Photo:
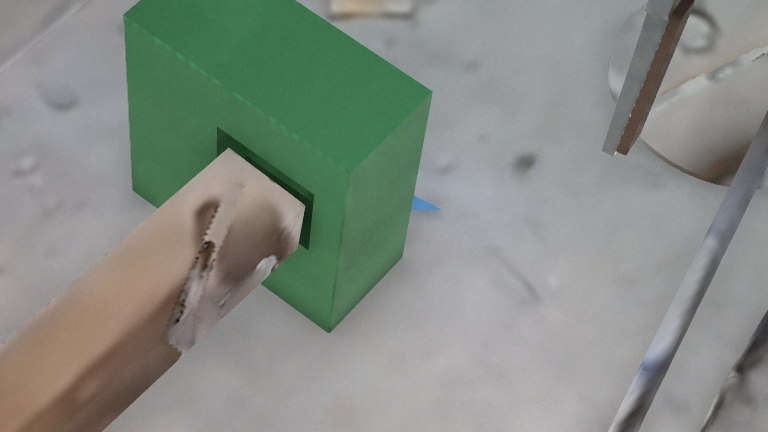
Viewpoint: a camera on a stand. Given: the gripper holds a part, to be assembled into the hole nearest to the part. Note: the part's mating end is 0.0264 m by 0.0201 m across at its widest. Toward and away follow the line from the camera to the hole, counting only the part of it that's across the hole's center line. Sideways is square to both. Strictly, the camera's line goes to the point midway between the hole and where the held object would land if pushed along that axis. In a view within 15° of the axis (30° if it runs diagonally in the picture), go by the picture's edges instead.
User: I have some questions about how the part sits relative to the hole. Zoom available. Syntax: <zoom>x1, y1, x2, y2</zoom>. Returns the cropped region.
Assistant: <zoom>10, 22, 420, 432</zoom>
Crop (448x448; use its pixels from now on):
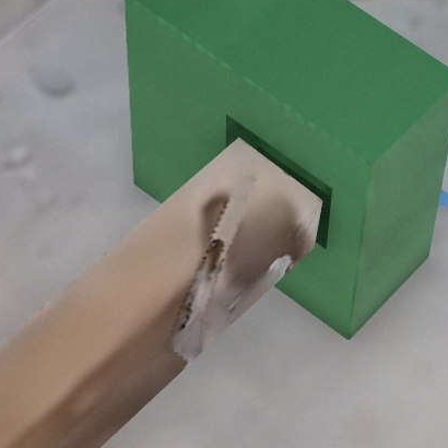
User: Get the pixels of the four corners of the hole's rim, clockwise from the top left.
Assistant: [226, 114], [332, 188], [326, 249], [225, 177]
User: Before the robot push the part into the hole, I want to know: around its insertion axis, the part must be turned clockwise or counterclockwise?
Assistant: Counterclockwise
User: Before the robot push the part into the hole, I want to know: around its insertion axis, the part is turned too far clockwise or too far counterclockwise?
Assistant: Too far clockwise
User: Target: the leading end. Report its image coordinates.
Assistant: [278, 191]
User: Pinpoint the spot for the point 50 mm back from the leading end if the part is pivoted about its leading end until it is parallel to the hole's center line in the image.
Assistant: [135, 328]
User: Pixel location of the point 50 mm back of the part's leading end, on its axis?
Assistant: [128, 319]
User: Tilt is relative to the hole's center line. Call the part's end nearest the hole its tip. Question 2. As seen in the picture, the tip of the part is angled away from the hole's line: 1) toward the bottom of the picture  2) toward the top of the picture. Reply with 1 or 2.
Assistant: 1
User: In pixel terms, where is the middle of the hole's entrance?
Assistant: [276, 182]
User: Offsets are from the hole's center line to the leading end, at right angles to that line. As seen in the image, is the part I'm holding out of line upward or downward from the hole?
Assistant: downward
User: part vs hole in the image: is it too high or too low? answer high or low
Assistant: low
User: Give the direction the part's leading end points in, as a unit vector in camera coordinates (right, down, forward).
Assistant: [0.64, -0.58, 0.50]
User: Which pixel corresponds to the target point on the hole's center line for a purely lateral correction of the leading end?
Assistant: [273, 185]
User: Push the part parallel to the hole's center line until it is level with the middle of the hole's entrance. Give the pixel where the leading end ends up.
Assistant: [281, 188]
